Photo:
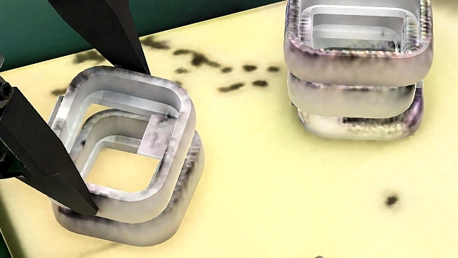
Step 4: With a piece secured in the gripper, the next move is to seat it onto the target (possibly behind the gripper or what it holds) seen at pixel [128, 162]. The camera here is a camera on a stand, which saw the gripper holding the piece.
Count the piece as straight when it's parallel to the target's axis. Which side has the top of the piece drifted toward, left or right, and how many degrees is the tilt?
Left, 2°

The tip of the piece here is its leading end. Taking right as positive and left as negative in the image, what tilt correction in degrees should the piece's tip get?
-2°

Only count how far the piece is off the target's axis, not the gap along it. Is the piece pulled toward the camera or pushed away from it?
pulled

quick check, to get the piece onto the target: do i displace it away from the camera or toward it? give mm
away from the camera, 4.0 mm

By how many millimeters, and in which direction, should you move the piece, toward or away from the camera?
4.0 mm away from the camera

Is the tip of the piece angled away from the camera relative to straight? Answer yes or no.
yes

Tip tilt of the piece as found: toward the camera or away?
As found, the tip is tilted 13° away from the camera.

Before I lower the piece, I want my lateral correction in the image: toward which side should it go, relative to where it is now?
The right.

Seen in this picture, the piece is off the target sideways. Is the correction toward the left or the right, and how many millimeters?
Toward the right, 2.9 mm
